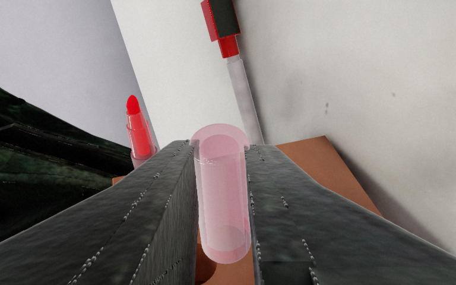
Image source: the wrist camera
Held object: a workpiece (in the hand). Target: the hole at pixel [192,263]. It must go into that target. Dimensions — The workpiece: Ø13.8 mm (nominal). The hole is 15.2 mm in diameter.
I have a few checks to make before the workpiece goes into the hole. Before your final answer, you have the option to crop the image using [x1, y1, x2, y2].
[110, 25, 370, 285]
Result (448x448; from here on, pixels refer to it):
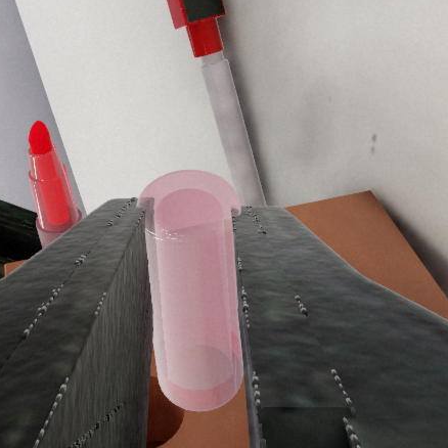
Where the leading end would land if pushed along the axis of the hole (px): (204, 426)
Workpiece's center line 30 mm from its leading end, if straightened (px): (191, 238)
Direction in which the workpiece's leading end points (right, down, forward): [0.04, 0.71, 0.70]
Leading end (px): (200, 372)
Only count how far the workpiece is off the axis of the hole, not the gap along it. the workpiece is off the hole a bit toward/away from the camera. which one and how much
toward, 5 mm
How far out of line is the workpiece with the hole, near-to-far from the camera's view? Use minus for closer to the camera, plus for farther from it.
-5 mm
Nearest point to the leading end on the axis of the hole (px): (133, 357)
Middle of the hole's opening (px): (142, 411)
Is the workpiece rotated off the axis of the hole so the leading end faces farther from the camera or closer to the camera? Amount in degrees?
Farther, 4°
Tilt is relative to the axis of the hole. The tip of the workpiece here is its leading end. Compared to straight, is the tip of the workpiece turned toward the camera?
No
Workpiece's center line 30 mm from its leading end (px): (191, 249)
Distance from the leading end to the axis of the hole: 12 mm
